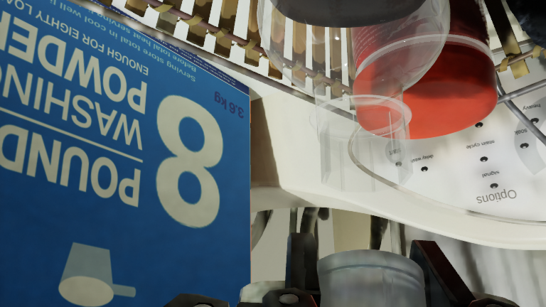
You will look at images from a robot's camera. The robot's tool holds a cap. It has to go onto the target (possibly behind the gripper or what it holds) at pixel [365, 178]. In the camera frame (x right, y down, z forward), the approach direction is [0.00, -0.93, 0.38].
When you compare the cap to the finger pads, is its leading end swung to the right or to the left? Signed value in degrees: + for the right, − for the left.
1
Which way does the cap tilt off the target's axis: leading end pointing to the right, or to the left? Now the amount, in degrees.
1° right
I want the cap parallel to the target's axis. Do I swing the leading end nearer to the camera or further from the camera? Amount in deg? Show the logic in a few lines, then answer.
If it were straight, the cap would be seen about 80° from end-on
It's seen about 65° from end-on
Its rear end leans 80 - 65 = 15° nearer to the camera, so its leading end points further from the camera
Answer: 15° nearer
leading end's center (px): (365, 275)
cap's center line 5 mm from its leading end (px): (366, 292)
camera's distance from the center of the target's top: 16.5 cm
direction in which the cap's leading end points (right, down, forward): [0.06, -0.80, 0.60]
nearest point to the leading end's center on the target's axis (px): (372, 273)
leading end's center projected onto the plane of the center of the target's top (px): (359, 182)
